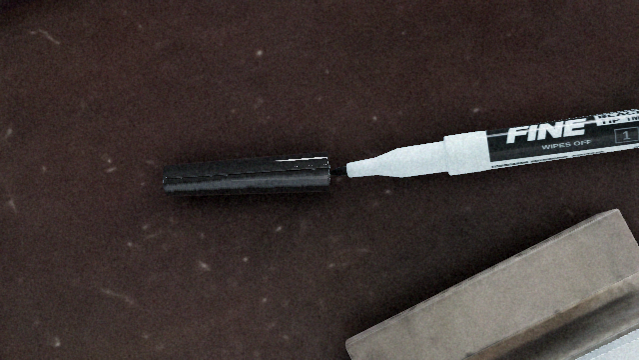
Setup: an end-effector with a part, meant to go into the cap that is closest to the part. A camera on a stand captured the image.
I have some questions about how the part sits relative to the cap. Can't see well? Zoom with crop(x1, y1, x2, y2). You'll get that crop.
crop(290, 100, 420, 230)
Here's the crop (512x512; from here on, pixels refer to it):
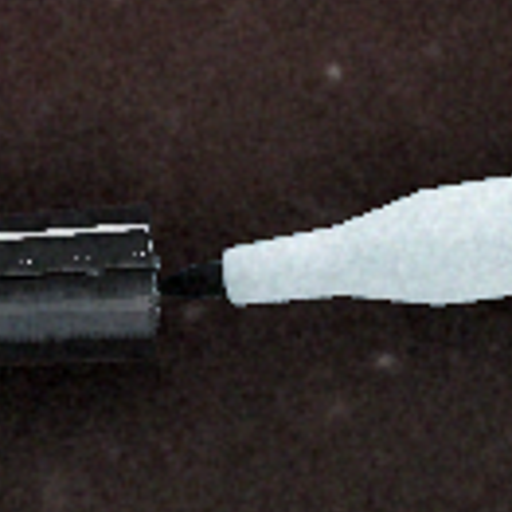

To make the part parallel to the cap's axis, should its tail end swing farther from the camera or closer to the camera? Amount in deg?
farther, 9°

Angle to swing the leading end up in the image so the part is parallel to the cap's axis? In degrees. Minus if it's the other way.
+5

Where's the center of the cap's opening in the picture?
[155, 280]

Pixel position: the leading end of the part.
[157, 287]

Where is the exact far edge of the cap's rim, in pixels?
[155, 280]

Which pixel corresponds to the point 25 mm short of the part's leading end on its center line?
[499, 237]

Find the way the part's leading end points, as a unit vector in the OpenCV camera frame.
[-0.97, 0.14, 0.18]

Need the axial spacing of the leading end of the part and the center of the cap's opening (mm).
0.1 mm

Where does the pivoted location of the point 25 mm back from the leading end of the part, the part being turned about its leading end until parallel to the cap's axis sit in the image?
[501, 267]

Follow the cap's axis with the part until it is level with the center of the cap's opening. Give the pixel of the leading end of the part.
[156, 287]
